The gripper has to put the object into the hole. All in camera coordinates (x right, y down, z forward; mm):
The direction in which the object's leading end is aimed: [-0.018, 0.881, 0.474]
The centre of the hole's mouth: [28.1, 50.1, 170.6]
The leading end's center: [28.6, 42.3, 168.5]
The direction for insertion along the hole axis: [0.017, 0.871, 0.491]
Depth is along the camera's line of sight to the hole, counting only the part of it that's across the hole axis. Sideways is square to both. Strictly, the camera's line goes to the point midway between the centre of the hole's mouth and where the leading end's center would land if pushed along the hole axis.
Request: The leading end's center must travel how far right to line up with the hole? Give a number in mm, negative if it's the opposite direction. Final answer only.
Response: -0.2
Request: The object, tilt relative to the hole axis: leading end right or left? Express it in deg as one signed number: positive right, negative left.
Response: -2
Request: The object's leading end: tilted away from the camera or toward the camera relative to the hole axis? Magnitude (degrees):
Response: 2 degrees toward
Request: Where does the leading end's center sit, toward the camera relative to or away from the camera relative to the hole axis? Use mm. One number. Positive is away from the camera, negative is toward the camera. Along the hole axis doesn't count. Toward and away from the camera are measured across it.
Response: 2.0
